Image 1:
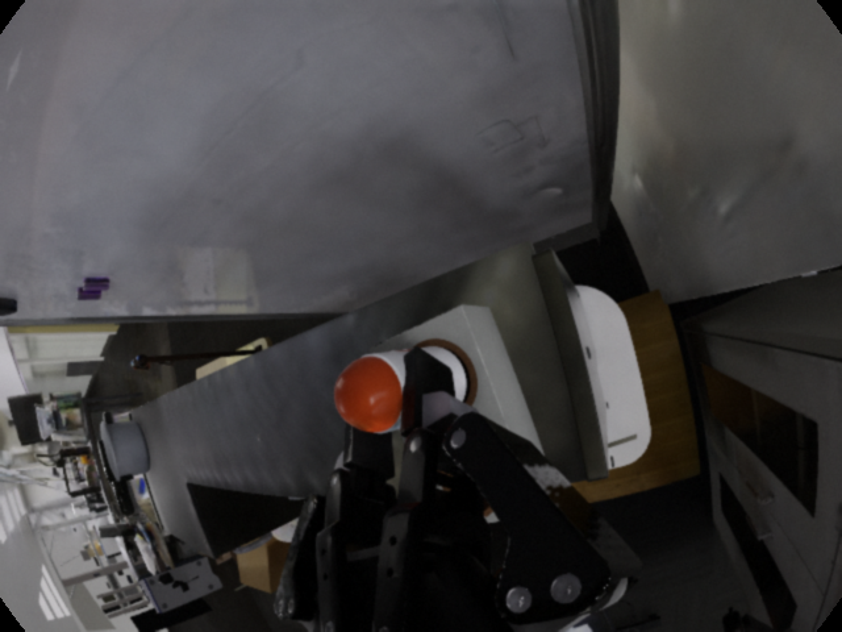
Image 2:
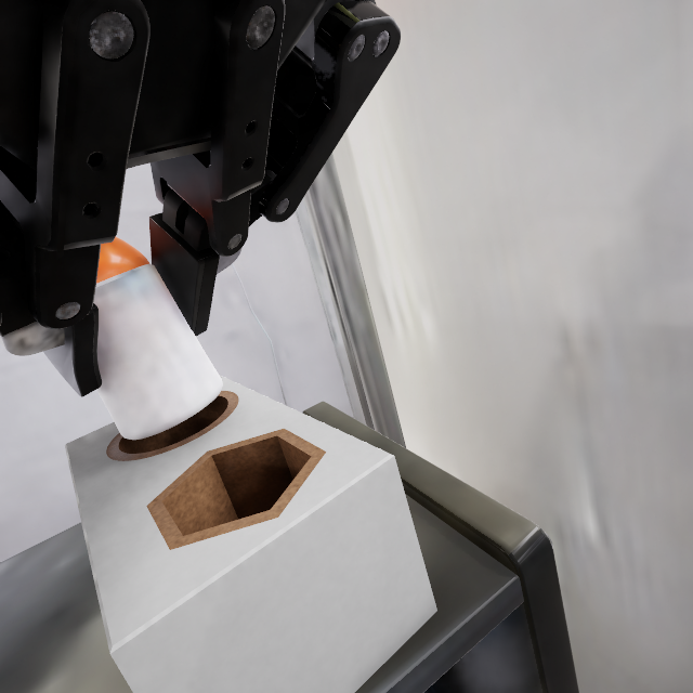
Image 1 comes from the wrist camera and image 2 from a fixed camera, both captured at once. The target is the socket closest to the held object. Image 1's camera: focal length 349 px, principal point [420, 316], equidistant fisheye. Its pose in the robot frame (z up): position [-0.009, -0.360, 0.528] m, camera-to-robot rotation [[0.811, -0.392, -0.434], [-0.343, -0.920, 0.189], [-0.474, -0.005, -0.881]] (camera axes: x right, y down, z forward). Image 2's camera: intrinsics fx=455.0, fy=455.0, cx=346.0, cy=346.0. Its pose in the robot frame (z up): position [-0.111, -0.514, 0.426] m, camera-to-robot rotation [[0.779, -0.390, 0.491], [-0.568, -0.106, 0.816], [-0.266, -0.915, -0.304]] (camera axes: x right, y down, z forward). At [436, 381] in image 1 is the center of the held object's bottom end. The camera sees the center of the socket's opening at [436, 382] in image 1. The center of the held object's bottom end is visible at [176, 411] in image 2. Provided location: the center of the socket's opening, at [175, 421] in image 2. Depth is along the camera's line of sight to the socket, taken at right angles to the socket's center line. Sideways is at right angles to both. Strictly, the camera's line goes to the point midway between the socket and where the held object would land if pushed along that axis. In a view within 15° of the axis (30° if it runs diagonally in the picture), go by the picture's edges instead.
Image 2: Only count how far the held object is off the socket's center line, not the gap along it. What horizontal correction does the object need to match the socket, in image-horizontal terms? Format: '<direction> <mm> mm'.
left 1.7 mm
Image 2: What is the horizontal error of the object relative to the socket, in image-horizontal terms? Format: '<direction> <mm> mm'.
right 1.7 mm
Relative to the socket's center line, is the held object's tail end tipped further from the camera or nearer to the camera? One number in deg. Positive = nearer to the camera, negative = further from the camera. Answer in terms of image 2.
-4.0
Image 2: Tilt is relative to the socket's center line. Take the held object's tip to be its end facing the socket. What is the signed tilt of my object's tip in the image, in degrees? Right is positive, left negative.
5.8°
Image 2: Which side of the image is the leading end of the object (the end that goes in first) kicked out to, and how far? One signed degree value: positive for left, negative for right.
-5.8°
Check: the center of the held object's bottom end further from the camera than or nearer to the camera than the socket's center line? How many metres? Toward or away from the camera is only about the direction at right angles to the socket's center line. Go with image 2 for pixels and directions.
0.0003 m further
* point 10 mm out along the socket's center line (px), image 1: [427, 385]
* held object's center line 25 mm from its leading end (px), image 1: [405, 388]
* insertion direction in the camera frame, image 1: [0.47, 0.00, 0.88]
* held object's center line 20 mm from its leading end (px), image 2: [146, 358]
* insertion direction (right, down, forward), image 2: [0.27, 0.91, 0.30]
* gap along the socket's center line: 0.0030 m
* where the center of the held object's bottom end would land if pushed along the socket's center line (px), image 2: [180, 419]
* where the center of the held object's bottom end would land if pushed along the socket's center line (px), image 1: [439, 380]
